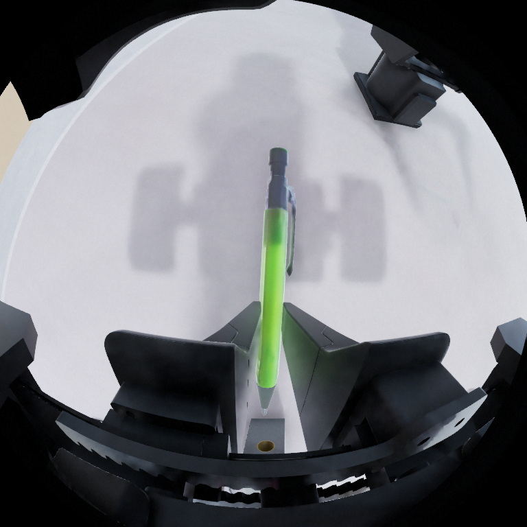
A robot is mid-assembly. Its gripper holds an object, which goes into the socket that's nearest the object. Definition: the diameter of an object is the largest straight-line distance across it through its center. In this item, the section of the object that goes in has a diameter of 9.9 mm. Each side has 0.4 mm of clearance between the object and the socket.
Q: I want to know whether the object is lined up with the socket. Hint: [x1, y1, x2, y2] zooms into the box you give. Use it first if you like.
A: [200, 350, 310, 460]
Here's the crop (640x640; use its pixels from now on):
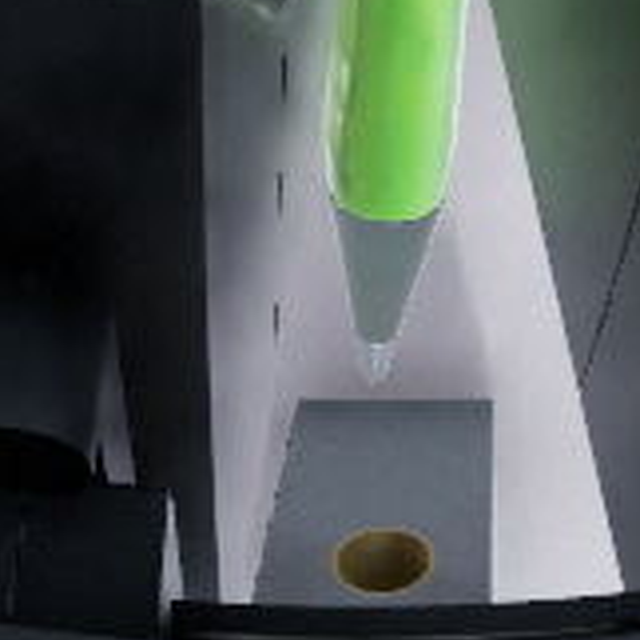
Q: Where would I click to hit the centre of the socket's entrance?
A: [382, 560]
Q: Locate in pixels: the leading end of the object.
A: [372, 386]
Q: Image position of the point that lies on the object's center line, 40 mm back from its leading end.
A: [395, 69]
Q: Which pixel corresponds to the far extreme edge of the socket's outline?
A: [380, 530]
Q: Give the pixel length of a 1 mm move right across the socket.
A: 8.8
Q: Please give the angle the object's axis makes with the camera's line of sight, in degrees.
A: 49°
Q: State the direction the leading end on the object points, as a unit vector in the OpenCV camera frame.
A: [-0.05, 1.00, 0.01]
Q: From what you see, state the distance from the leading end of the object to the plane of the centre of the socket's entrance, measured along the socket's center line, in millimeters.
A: 27 mm
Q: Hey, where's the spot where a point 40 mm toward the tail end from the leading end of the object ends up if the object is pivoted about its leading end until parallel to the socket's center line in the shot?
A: [346, 63]
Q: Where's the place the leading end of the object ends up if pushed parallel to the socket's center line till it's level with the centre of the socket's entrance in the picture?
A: [386, 546]
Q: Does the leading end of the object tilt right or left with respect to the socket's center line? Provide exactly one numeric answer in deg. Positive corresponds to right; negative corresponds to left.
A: -6
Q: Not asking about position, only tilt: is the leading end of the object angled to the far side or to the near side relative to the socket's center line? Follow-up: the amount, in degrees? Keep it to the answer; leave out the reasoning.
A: far side, 2°
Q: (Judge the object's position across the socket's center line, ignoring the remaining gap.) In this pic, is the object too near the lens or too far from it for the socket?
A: Too far
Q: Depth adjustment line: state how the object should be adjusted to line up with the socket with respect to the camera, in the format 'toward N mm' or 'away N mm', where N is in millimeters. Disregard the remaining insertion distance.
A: toward 2 mm
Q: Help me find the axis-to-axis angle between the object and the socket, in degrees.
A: 7°
